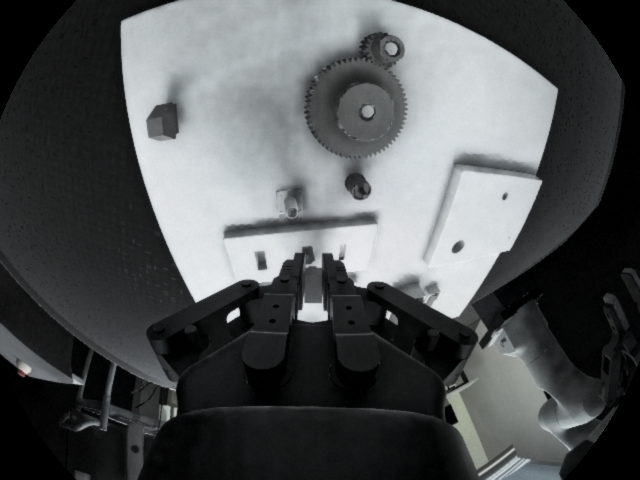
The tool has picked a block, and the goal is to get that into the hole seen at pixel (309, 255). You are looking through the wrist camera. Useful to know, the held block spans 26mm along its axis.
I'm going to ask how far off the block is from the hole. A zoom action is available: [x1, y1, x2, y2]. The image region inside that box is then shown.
[280, 240, 380, 340]
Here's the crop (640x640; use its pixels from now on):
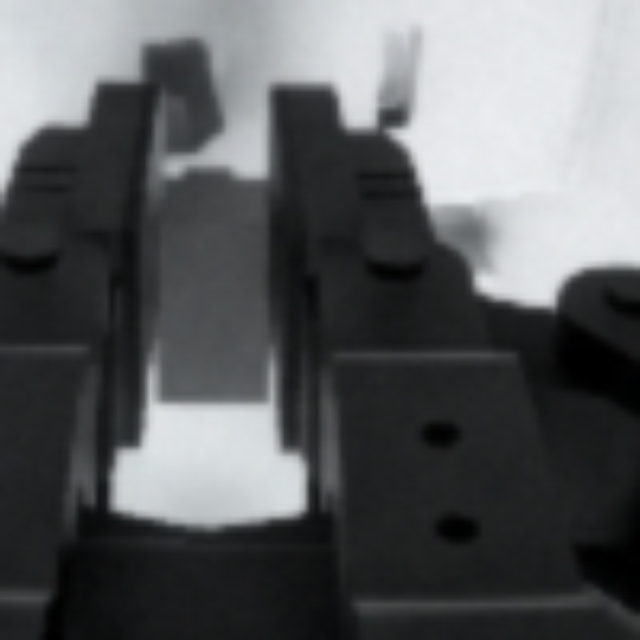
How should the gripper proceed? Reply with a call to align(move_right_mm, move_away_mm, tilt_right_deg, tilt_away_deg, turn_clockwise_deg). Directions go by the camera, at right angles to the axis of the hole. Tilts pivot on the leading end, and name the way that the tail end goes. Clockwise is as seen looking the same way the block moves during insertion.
align(0.3, -12.5, 5, 28, 0)
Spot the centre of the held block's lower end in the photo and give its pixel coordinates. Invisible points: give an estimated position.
(215, 232)
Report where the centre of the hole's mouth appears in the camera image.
(185, 99)
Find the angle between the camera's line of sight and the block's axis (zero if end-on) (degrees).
20°
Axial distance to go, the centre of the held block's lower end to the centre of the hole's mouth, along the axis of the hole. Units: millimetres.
11.0 mm
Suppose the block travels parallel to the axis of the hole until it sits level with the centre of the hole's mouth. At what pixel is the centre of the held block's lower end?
(200, 170)
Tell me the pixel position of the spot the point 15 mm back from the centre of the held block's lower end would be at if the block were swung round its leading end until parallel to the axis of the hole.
(238, 326)
